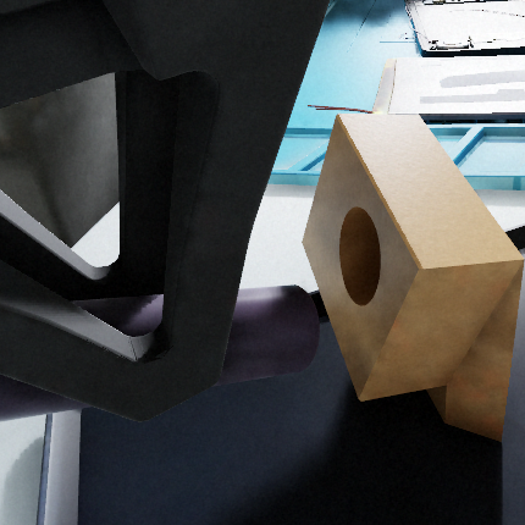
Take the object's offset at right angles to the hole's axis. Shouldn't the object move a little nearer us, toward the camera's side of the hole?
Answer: Yes

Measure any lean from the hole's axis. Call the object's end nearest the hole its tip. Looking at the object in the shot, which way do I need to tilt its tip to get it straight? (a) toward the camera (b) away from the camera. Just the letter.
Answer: a

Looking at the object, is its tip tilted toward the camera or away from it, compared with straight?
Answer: away

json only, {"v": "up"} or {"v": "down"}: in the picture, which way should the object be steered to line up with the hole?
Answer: {"v": "up"}

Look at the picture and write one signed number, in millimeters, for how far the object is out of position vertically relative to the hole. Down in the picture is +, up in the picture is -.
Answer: +13.0 mm

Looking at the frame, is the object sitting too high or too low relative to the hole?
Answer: Too low
